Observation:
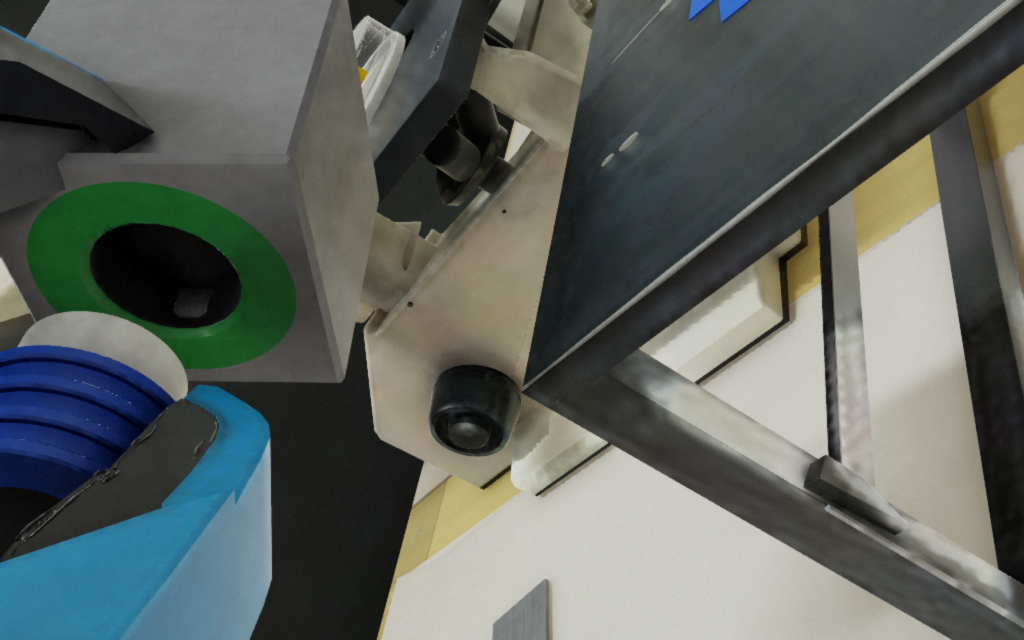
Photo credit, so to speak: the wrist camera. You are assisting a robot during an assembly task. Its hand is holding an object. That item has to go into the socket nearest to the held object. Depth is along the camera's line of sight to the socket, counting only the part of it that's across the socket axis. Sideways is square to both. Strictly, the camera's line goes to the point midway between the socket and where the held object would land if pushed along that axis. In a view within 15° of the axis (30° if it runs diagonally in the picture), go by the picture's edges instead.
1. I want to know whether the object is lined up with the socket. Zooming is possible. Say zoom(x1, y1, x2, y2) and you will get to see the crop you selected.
zoom(0, 30, 610, 640)
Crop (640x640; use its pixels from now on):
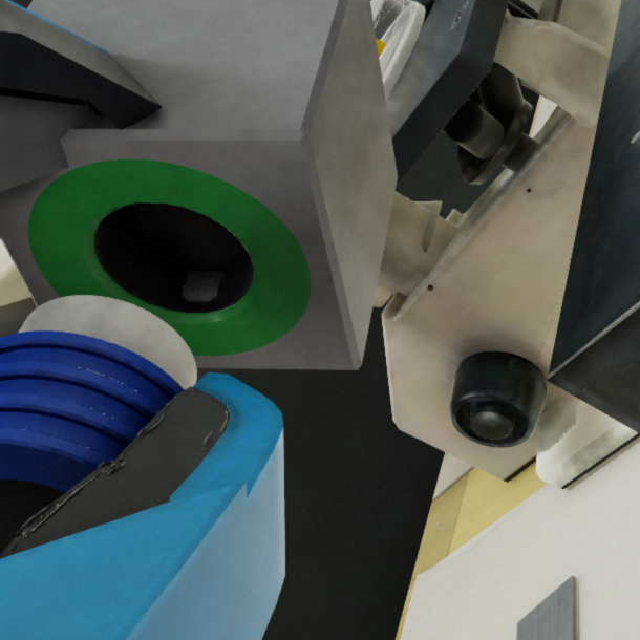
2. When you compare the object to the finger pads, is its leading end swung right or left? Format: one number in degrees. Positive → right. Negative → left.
-1
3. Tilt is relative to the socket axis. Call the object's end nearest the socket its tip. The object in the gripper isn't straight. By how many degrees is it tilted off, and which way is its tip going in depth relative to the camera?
5°, tip away from the camera
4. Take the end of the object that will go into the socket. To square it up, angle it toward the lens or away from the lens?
Toward the lens
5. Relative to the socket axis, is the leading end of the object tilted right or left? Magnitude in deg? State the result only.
3° right
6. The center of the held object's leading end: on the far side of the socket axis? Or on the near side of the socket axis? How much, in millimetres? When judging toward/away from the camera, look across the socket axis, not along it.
5.5 mm to the near side
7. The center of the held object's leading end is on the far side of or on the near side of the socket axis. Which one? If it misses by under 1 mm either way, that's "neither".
near side
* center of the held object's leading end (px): (111, 355)
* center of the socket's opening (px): (171, 265)
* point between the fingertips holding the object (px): (77, 444)
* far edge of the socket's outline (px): (152, 314)
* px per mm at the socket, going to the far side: 3.1
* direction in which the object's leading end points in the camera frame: [0.03, -0.67, 0.74]
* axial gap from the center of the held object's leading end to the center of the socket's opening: 30.7 mm
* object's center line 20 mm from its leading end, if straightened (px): (77, 443)
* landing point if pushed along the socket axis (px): (154, 241)
